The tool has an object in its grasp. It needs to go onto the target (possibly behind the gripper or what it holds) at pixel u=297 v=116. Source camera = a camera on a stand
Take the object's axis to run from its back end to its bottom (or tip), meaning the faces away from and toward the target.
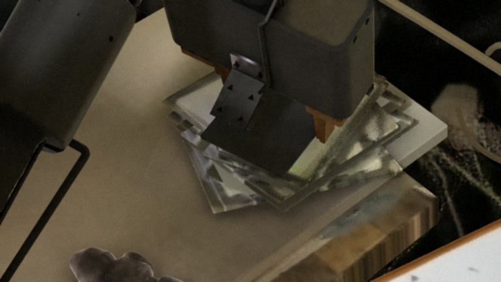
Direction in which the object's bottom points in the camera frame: [-0.01, 0.64, 0.77]

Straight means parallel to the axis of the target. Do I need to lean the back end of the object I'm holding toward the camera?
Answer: No.

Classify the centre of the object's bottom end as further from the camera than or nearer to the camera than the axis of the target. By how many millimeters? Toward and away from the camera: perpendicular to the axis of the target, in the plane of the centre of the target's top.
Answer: Nearer, 12.7 mm

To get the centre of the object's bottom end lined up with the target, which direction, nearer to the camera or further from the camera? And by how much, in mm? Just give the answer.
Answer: Further, 12.7 mm

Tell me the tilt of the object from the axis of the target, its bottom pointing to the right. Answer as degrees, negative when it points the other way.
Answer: -5
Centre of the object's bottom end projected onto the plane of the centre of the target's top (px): [286, 130]
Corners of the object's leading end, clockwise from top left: [284, 36], [365, 73], [282, 178], [199, 138]

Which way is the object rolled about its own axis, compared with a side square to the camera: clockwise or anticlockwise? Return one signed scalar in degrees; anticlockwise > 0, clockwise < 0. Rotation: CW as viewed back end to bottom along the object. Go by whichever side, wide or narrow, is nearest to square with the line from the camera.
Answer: -30
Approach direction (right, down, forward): [0.09, 0.71, 0.70]
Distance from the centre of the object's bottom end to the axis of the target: 15.4 mm
